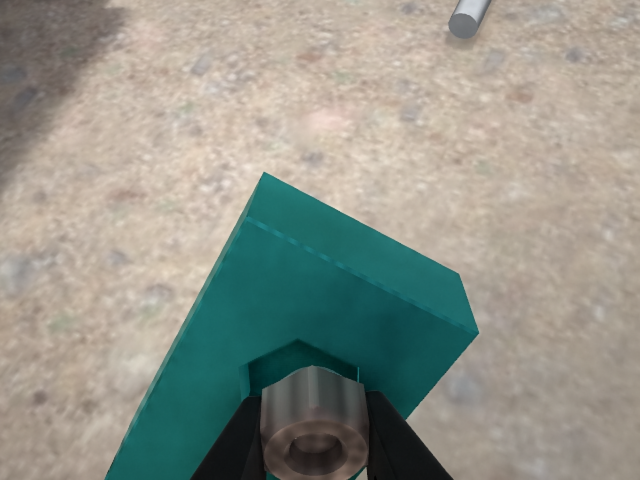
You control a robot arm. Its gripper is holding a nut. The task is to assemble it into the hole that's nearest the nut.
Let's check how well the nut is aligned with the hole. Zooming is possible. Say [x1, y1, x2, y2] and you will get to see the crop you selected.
[180, 180, 480, 480]
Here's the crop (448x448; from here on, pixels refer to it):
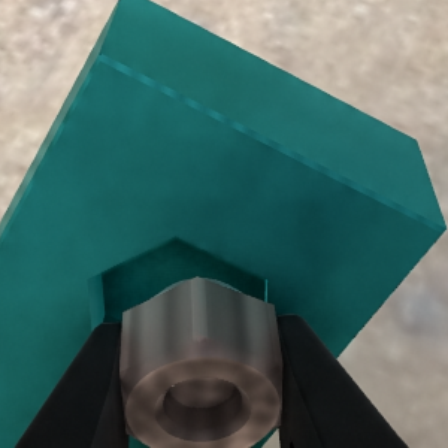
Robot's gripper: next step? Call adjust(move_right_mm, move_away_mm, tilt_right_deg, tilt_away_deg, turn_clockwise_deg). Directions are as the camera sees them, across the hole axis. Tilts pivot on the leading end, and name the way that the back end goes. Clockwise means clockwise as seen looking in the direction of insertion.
adjust(-2.7, 2.3, -6, -4, 0)
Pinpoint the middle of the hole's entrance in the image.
[178, 320]
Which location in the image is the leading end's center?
[198, 313]
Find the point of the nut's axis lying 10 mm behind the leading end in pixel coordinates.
[201, 373]
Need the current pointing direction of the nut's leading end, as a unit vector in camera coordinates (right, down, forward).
[-0.04, -0.52, 0.86]
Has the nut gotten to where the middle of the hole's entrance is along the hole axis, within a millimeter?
Yes
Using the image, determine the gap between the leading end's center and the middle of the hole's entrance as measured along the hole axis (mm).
1
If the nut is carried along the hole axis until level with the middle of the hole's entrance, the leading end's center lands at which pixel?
[199, 309]
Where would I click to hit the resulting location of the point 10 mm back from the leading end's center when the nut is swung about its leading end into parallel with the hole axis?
[193, 369]
